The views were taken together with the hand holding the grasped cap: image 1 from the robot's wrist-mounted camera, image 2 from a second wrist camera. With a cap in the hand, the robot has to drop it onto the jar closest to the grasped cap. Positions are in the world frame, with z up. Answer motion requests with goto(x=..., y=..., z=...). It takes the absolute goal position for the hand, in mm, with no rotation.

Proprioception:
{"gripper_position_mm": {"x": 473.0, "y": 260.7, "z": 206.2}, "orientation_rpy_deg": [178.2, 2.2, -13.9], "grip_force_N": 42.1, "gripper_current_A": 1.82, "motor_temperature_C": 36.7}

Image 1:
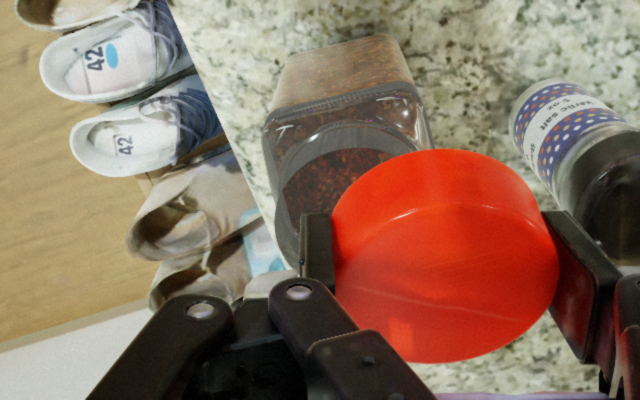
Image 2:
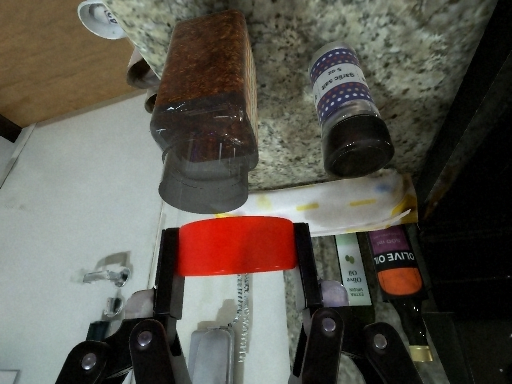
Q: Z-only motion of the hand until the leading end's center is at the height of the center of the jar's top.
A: goto(x=473.0, y=260.7, z=183.7)

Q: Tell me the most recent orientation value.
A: [178.2, 2.2, -13.9]
